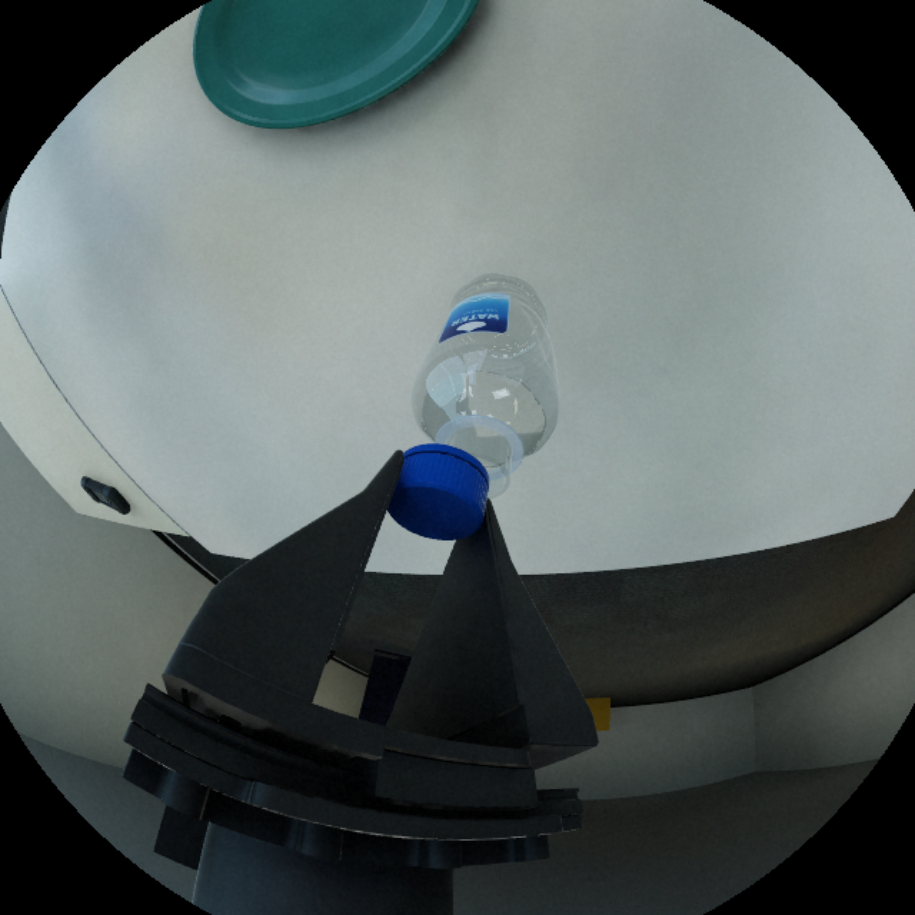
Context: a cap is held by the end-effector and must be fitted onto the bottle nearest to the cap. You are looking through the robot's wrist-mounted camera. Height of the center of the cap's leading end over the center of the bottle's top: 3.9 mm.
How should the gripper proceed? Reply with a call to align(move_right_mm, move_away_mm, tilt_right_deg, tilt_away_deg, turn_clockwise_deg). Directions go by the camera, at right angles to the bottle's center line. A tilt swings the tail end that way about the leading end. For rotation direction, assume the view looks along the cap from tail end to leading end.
align(10.2, 2.3, 1, -1, 0)
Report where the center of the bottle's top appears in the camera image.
(474, 478)
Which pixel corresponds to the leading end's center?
(442, 477)
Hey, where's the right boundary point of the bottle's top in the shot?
(509, 485)
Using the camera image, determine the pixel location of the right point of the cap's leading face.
(488, 486)
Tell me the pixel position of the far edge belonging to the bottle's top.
(468, 499)
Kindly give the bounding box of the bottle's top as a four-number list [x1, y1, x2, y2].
[439, 453, 509, 500]
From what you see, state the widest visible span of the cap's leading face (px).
95 px
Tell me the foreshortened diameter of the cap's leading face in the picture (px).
59 px
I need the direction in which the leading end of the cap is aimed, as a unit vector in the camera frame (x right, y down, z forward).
[0.17, -0.72, 0.67]
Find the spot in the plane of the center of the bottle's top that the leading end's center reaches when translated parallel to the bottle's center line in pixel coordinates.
(444, 468)
